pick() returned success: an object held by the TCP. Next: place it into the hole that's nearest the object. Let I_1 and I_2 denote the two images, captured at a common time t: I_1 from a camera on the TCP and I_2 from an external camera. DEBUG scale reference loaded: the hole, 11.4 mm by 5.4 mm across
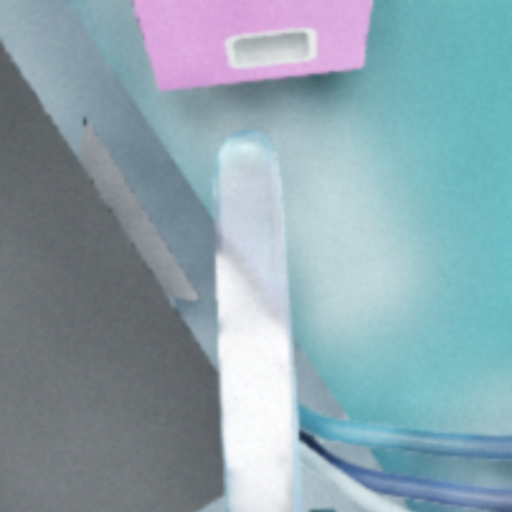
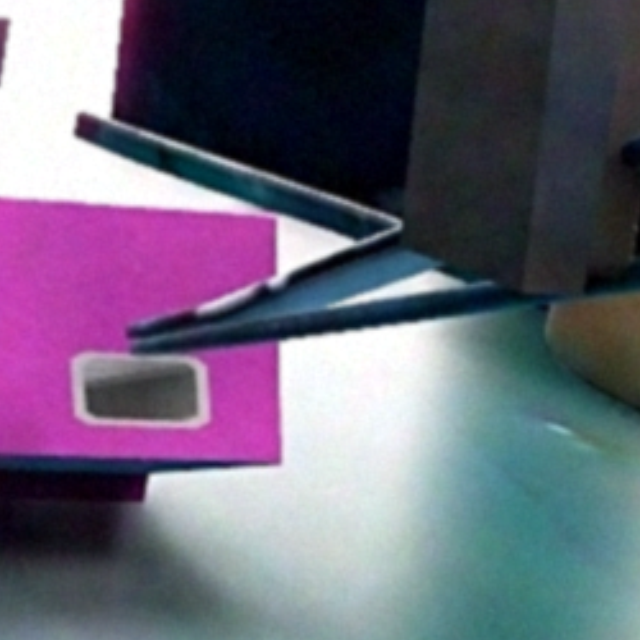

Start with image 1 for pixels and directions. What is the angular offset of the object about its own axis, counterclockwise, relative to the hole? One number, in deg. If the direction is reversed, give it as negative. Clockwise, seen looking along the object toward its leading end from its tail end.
8.9
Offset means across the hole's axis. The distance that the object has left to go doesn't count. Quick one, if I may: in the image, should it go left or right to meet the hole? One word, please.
right
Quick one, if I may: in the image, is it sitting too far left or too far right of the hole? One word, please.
left
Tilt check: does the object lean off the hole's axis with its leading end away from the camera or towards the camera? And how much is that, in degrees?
Away, 0.6°
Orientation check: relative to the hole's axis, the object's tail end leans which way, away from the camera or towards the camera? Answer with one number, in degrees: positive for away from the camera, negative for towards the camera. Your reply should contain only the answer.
-0.6
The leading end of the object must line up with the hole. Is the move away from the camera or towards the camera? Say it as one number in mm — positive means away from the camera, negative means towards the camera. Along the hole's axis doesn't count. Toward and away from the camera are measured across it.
3.1
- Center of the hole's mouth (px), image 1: [271, 48]
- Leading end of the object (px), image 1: [244, 137]
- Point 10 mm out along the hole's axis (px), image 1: [276, 115]
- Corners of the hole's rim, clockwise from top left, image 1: [232, 39], [309, 30], [309, 57], [235, 66]
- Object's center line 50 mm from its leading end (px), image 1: [264, 480]
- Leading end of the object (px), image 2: [161, 338]
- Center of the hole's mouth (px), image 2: [141, 390]
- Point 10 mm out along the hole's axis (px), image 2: [190, 382]
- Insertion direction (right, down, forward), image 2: [-0.30, 0.18, 0.94]
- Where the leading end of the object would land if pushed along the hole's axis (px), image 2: [90, 352]
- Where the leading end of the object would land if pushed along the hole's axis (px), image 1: [237, 36]
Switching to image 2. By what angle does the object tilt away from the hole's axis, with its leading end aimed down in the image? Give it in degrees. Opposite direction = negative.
0.7
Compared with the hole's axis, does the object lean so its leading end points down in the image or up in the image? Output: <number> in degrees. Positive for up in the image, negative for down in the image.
-0.7
